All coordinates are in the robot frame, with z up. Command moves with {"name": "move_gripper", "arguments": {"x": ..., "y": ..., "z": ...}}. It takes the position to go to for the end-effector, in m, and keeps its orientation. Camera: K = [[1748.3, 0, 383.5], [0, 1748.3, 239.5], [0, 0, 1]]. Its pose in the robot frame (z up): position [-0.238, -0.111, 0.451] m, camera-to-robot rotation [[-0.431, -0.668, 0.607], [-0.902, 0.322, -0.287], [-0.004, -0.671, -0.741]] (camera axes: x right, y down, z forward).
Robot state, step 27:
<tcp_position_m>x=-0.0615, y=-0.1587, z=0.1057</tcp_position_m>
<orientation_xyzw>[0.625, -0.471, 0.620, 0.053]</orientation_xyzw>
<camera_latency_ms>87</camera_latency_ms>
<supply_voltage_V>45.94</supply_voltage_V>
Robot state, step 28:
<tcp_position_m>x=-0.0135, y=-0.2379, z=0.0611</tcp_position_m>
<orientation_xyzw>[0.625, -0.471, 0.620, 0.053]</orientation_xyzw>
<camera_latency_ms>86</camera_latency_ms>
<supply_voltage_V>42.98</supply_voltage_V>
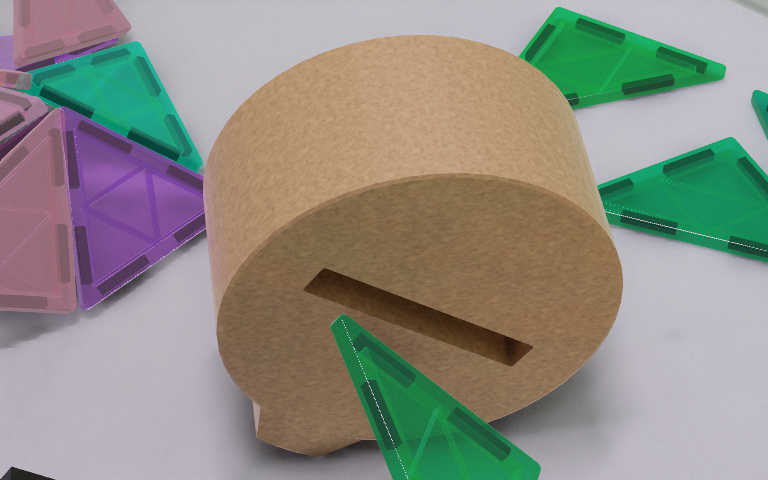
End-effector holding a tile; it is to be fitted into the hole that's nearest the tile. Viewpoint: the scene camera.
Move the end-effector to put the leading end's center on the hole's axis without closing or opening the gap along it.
{"name": "move_gripper", "arguments": {"x": -0.0134, "y": -0.2376, "z": 0.0607}}
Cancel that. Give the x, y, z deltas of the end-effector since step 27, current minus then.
x=0.0480, y=-0.0792, z=-0.0446
